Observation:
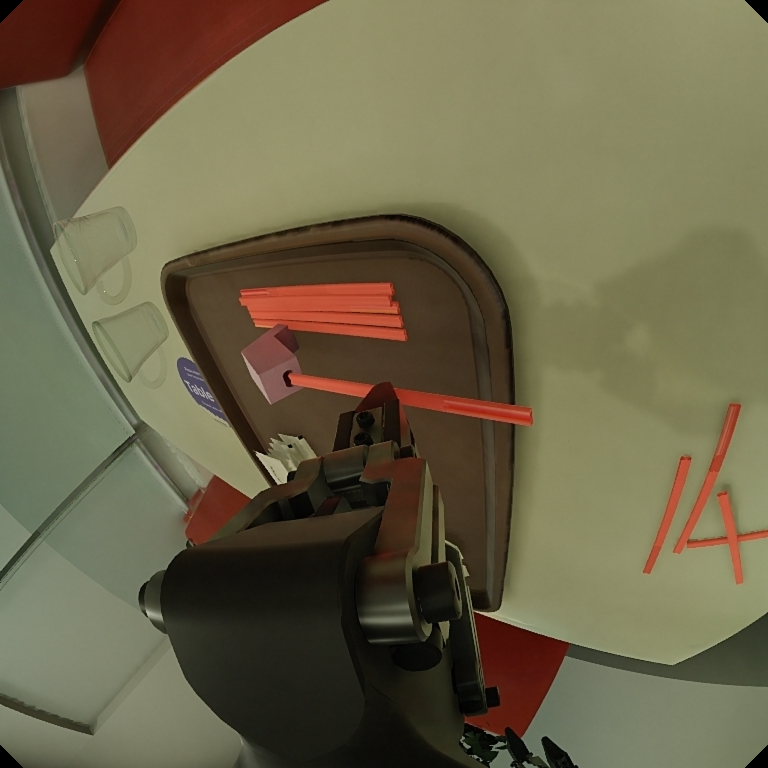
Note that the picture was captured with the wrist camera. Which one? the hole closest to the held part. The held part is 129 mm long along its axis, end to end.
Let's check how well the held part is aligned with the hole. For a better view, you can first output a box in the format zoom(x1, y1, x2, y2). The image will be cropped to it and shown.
zoom(260, 330, 360, 430)
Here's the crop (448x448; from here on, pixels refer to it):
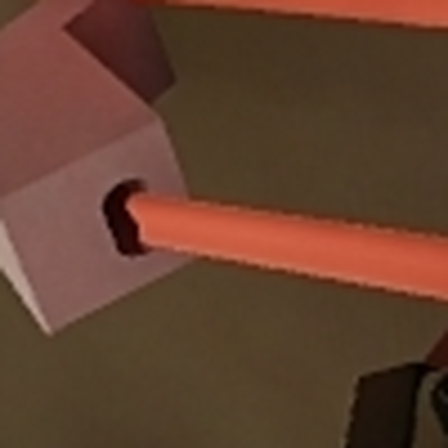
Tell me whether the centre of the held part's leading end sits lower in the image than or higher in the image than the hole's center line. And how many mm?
2.3 mm higher
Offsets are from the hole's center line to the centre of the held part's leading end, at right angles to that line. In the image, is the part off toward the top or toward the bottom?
Top
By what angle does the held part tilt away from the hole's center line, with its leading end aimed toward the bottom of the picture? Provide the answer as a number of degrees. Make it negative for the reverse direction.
12
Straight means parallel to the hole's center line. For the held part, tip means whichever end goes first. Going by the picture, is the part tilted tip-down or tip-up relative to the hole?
tip-down
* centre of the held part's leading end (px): (142, 218)
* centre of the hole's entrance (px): (134, 218)
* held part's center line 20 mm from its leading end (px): (241, 235)
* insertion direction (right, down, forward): [-0.55, -0.37, 0.75]
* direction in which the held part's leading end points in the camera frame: [-0.74, -0.10, 0.66]
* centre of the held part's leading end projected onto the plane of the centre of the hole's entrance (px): (127, 202)
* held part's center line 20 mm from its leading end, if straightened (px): (204, 284)
